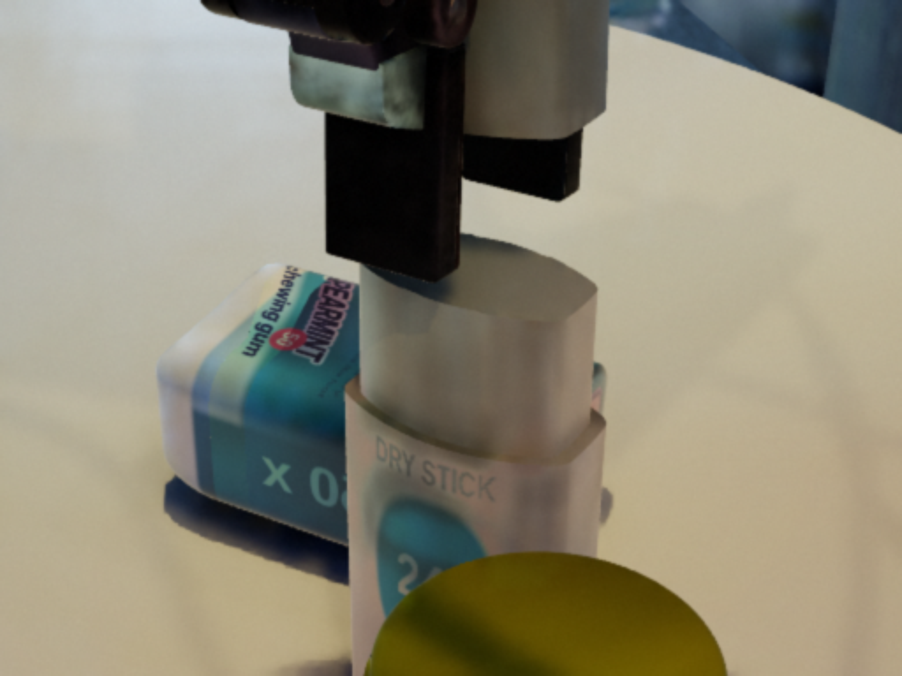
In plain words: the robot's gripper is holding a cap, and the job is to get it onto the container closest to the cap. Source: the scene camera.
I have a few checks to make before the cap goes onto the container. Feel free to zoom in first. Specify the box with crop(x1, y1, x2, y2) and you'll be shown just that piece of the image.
crop(220, 0, 650, 430)
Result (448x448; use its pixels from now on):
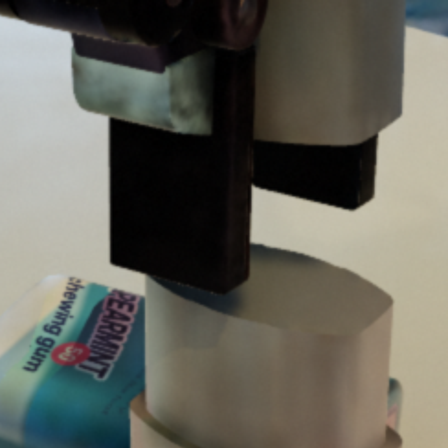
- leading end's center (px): (254, 102)
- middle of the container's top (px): (267, 283)
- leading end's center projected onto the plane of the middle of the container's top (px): (251, 251)
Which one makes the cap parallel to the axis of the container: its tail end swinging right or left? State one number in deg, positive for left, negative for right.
-1
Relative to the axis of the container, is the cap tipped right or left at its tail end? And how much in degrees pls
1° left
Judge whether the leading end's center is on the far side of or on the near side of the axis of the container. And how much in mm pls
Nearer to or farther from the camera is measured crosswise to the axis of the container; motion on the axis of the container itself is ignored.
11.3 mm to the far side
